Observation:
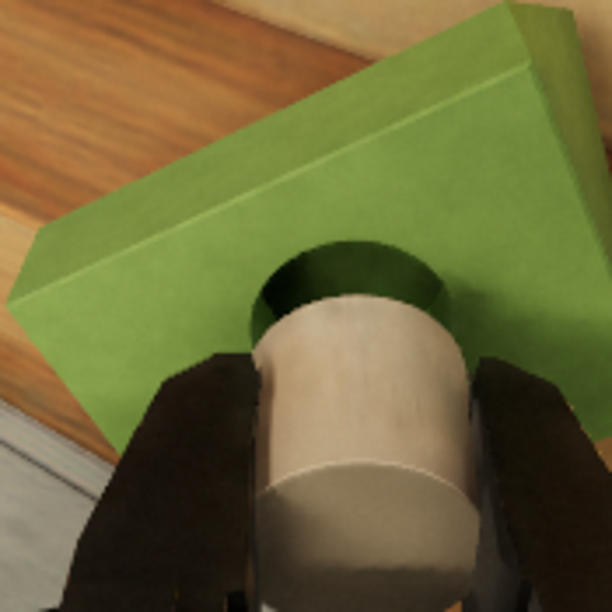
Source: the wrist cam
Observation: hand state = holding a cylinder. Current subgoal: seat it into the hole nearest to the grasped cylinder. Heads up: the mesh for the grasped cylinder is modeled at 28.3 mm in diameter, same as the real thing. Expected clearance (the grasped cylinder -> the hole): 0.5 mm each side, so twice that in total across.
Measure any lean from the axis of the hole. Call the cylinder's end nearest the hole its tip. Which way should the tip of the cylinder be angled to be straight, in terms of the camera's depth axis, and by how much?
Away from the camera, 4°
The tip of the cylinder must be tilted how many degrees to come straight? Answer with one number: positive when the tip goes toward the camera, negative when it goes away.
-4°
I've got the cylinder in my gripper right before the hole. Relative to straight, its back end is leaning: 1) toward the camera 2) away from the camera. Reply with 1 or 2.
2
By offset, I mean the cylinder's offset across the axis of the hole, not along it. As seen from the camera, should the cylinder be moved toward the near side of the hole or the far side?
far
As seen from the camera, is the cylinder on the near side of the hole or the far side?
near
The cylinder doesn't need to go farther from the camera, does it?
Yes, it does.
